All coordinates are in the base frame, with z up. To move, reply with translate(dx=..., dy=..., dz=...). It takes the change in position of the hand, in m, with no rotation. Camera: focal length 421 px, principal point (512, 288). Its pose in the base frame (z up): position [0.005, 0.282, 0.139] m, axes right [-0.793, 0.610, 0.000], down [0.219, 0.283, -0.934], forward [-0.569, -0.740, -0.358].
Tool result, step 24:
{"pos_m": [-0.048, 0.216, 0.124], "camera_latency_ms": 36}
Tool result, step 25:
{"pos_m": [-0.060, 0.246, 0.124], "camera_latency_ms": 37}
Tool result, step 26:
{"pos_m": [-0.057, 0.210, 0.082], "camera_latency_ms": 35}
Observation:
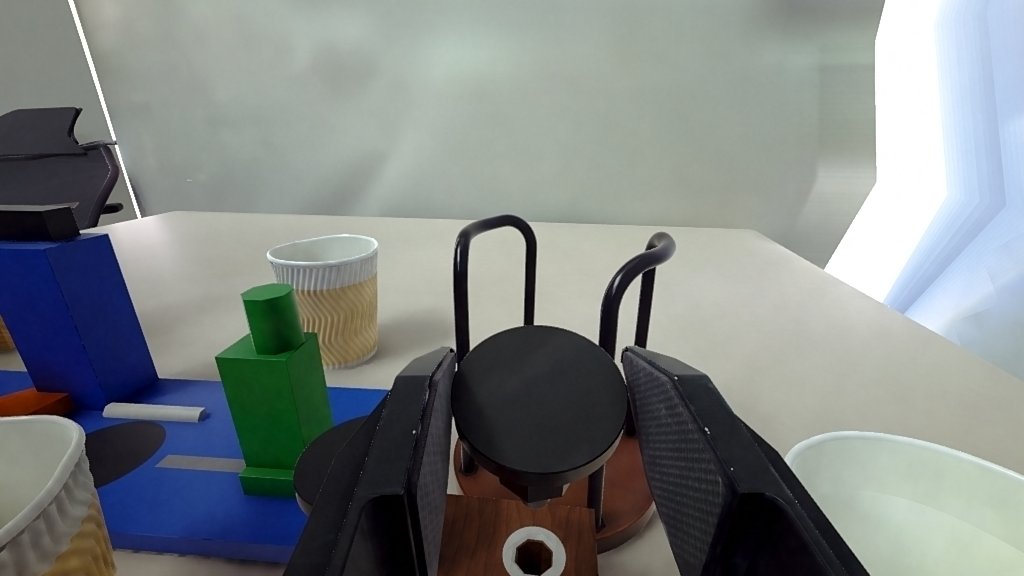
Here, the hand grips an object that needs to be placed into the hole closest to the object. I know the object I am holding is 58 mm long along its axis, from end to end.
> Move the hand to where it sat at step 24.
translate(dx=0.009, dy=0.006, dz=0.042)

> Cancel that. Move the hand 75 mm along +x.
translate(dx=0.075, dy=0.000, dz=0.000)

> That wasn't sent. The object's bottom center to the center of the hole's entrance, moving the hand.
translate(dx=0.004, dy=0.005, dz=-0.017)
